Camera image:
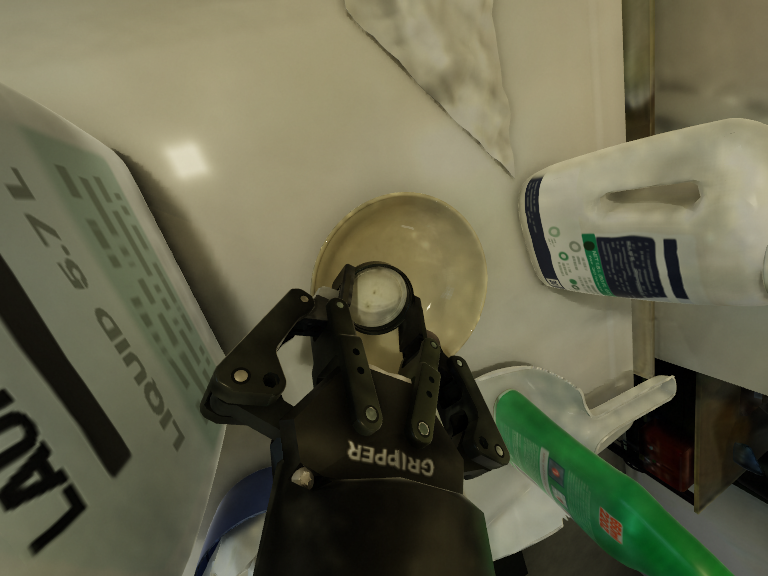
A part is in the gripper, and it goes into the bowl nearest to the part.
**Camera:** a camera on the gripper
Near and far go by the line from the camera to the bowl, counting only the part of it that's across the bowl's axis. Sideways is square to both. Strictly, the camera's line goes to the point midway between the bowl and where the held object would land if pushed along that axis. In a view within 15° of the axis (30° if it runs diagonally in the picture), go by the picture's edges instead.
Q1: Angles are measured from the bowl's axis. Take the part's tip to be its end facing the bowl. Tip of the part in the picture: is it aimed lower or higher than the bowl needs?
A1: higher
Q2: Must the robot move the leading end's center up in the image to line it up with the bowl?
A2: Yes
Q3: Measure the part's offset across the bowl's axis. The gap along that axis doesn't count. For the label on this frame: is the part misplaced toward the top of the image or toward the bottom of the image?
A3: Bottom
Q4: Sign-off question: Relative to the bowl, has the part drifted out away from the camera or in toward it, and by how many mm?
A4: In toward the camera, 25.0 mm
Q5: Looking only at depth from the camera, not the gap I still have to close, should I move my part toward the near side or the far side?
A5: Toward the far side.
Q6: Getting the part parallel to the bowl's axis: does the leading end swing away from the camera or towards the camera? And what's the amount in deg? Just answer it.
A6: Towards, 3°
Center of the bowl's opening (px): (408, 292)
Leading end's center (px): (374, 295)
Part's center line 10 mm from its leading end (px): (377, 299)
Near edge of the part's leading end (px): (343, 278)
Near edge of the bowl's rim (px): (327, 244)
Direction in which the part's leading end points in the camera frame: [-0.24, -0.26, 0.94]
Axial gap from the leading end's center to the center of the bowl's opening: 5.0 mm
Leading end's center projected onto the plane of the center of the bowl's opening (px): (372, 293)
